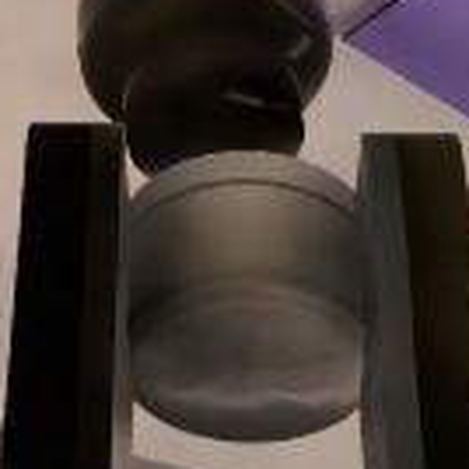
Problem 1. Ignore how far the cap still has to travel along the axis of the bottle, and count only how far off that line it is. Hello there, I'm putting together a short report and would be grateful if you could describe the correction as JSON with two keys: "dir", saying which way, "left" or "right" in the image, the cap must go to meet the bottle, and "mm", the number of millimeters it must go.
{"dir": "left", "mm": 1.6}
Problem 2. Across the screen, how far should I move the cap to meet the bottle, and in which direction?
1.6 mm to the left
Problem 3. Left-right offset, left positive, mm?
-1.6 mm
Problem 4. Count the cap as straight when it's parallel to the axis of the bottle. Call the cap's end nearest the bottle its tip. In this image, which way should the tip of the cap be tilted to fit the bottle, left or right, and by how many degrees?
Left, 4 degrees
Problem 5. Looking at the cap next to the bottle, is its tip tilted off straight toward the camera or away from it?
Its tip is tilted off away from the camera.
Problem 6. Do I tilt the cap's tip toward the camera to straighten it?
Yes.
